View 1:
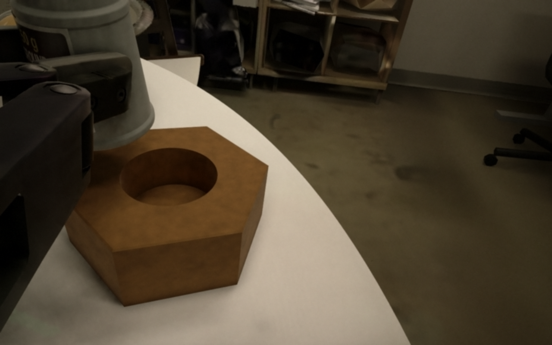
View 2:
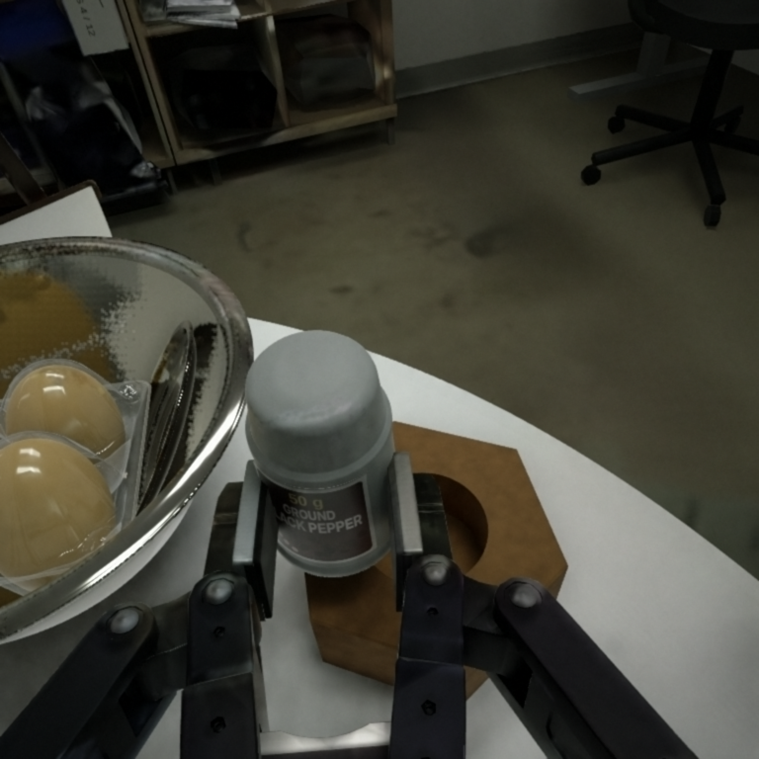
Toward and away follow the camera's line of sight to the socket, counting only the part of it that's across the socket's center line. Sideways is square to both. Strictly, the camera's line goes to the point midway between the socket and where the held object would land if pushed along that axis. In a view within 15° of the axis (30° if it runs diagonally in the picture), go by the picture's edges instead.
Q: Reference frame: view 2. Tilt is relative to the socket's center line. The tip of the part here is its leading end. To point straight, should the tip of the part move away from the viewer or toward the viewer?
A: toward

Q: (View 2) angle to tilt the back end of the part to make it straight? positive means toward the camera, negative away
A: -5°

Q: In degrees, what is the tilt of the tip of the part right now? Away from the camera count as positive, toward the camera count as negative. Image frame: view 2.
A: +5°

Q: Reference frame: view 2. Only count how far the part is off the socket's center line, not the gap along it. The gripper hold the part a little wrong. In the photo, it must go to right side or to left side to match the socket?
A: Right side

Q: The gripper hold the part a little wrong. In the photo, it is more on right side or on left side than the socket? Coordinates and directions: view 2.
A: Left side

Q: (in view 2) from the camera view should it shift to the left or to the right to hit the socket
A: to the right

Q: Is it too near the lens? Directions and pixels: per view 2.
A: Yes

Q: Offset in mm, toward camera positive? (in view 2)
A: 6 mm

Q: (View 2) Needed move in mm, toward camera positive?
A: -6 mm
